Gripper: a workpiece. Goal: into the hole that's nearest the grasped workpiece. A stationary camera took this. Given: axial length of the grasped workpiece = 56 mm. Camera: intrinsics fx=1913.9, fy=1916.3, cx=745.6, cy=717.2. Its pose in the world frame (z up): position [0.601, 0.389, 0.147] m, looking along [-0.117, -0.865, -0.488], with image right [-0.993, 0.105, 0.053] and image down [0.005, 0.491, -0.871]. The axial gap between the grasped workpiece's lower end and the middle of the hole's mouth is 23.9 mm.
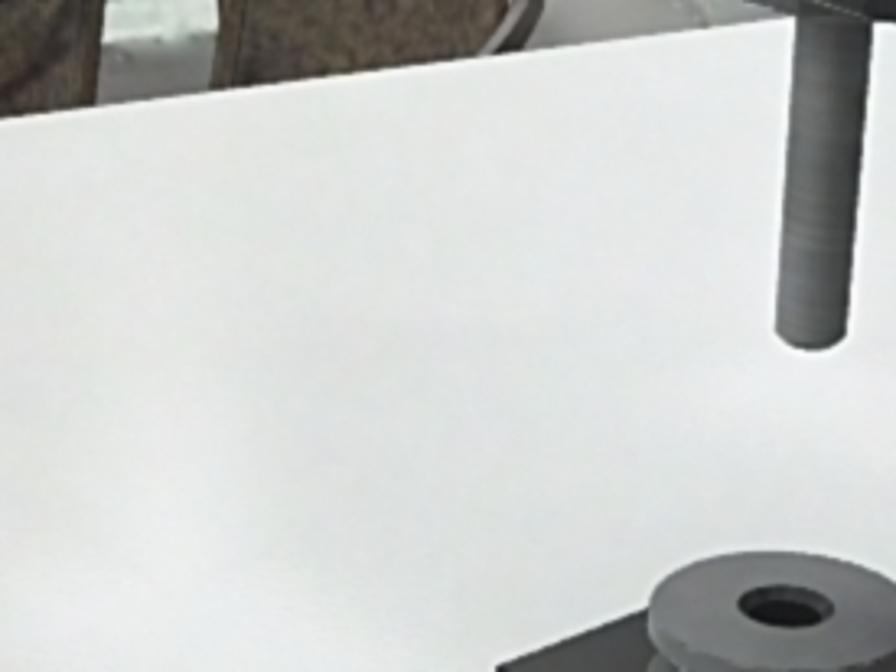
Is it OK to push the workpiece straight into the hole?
Yes. It's lined up and straight, so slide it straight in.
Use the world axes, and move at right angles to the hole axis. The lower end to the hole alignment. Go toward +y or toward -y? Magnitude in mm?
0 mm
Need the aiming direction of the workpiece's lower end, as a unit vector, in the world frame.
[0.01, 0.00, -1.00]
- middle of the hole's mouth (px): (786, 606)
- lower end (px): (809, 342)
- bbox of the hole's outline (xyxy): [745, 588, 827, 625]
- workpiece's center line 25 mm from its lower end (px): (834, 19)
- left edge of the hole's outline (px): (744, 603)
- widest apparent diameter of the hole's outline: 83 px
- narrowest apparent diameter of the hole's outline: 36 px
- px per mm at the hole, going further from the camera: 5.0
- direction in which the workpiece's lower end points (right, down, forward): [-0.06, 0.87, 0.49]
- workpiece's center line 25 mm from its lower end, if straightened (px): (832, 18)
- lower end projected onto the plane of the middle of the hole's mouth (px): (790, 607)
